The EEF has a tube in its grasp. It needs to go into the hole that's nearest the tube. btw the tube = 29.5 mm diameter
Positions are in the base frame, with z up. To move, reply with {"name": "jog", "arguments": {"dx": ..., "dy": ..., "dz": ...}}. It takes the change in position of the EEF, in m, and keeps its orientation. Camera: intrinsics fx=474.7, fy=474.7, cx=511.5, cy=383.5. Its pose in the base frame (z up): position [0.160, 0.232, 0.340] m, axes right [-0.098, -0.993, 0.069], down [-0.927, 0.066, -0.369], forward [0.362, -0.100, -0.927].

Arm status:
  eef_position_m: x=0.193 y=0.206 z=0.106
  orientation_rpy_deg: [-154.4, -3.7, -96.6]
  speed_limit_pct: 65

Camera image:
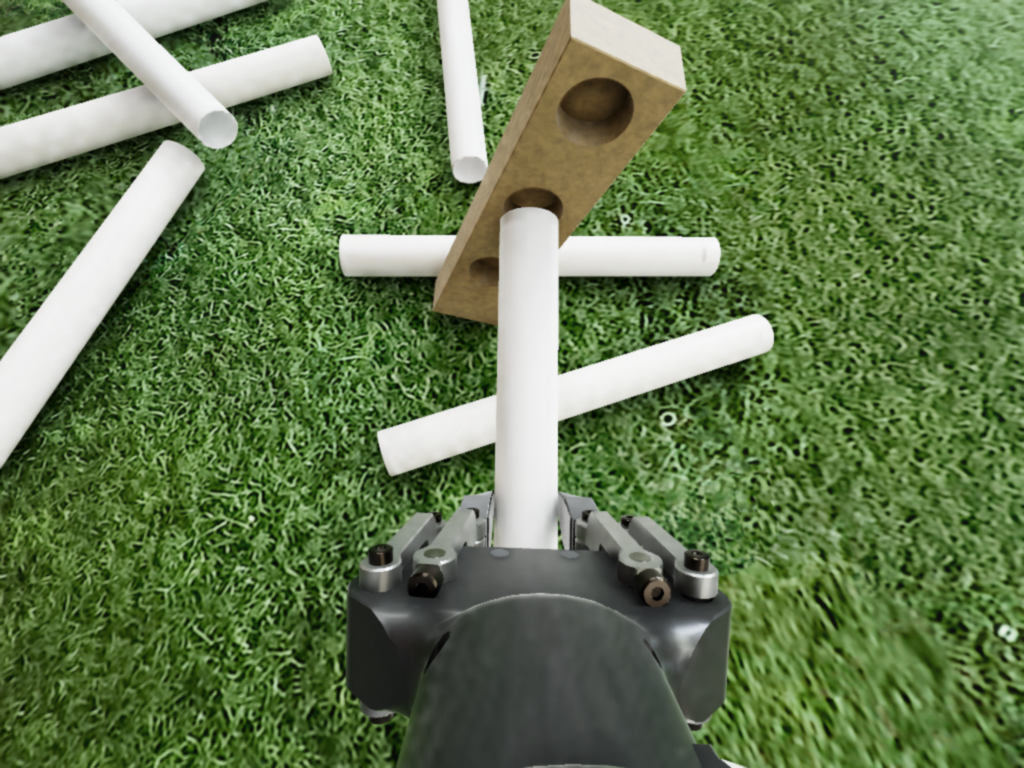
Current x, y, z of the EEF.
x=0.193 y=0.206 z=0.106
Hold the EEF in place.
{"name": "jog", "arguments": {"dx": 0.000, "dy": 0.000, "dz": 0.000}}
